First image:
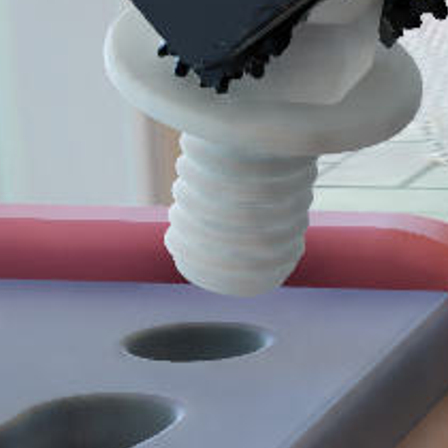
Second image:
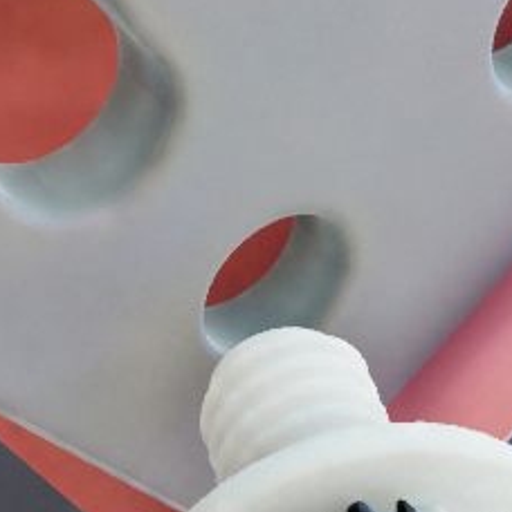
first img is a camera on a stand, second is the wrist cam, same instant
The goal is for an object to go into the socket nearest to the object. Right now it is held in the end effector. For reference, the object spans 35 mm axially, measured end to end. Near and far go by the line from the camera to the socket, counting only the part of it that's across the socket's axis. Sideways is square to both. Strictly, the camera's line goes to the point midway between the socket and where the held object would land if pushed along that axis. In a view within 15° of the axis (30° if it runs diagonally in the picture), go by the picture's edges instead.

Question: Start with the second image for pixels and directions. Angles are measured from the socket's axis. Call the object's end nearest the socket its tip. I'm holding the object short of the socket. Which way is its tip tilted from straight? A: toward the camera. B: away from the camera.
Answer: B
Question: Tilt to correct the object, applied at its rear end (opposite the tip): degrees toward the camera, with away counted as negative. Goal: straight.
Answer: -10°
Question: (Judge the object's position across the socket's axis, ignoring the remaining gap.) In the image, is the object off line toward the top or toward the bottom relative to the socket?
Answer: Toward the bottom
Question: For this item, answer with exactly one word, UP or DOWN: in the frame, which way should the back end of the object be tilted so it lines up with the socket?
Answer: UP
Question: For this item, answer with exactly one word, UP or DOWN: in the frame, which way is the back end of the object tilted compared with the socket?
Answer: DOWN
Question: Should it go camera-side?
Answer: No.
